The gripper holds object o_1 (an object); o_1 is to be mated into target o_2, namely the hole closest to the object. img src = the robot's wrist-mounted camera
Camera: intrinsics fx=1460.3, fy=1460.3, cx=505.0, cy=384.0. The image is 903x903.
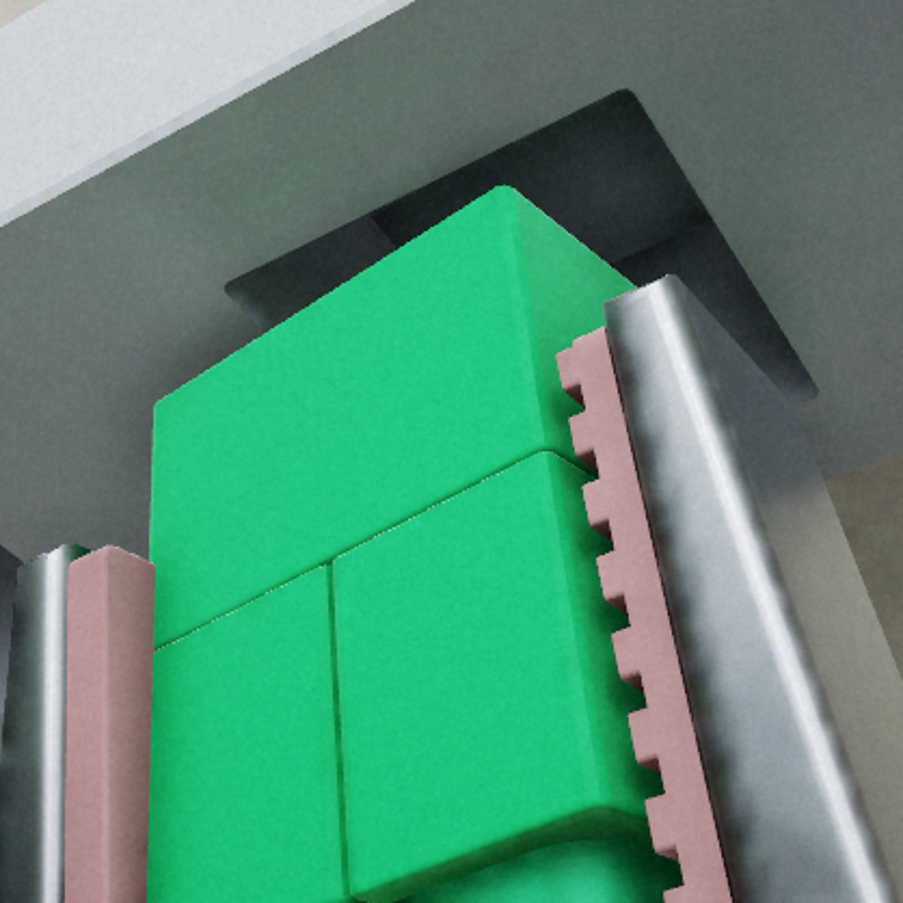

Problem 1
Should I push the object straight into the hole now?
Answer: No. Tilt the object's back end 6 deg left and 10 deg toward the camera, pivoting on its leading end. Roll it 8 deg clockwise, as seen from its back end. Move the object 5 mm right and 1 mm toward the camera. Then push it straight in.
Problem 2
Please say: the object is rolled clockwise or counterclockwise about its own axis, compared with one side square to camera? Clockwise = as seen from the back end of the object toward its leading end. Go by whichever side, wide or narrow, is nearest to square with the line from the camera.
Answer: counterclockwise
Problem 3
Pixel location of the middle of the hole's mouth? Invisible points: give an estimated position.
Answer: [532, 343]
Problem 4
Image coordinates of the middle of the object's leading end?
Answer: [468, 396]
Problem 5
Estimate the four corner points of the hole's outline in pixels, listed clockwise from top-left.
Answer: [219, 286], [629, 84], [822, 395], [461, 535]
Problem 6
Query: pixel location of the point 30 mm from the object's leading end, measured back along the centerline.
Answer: [517, 800]
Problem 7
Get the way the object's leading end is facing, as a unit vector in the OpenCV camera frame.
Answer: [-0.11, -0.81, 0.58]
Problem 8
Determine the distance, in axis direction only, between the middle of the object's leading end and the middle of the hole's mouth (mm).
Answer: 5 mm
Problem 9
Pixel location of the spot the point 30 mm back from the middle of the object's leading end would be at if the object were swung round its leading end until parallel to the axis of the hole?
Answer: [464, 766]
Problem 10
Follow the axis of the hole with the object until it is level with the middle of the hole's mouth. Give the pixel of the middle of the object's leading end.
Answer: [468, 350]
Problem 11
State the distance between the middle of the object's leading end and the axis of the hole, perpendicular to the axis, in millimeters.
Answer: 5 mm
